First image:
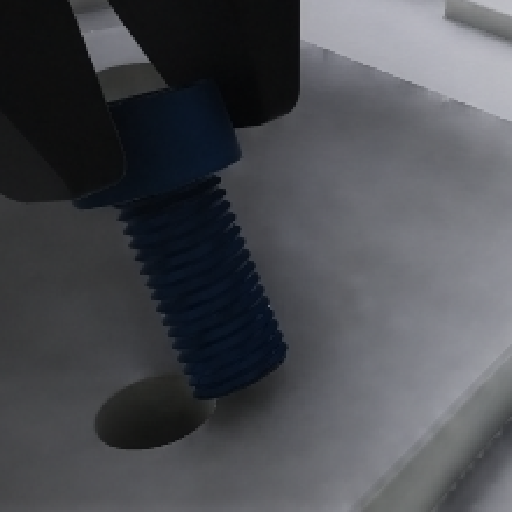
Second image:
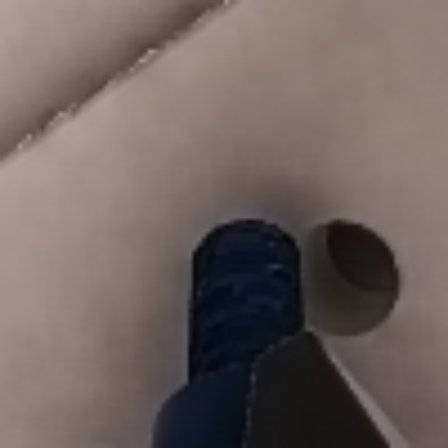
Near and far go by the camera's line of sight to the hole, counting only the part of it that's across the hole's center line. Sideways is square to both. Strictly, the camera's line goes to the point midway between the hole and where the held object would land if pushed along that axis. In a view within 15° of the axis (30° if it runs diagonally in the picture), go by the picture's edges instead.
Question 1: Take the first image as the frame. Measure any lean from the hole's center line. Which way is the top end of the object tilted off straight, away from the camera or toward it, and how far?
Away from the camera, 23 degrees

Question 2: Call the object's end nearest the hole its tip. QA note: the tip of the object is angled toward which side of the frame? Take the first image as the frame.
Right

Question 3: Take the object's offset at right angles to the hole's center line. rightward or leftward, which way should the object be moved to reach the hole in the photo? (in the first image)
leftward

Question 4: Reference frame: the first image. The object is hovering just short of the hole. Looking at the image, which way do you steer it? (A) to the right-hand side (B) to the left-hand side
B

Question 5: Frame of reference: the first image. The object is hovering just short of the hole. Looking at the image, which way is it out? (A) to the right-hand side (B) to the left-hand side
A
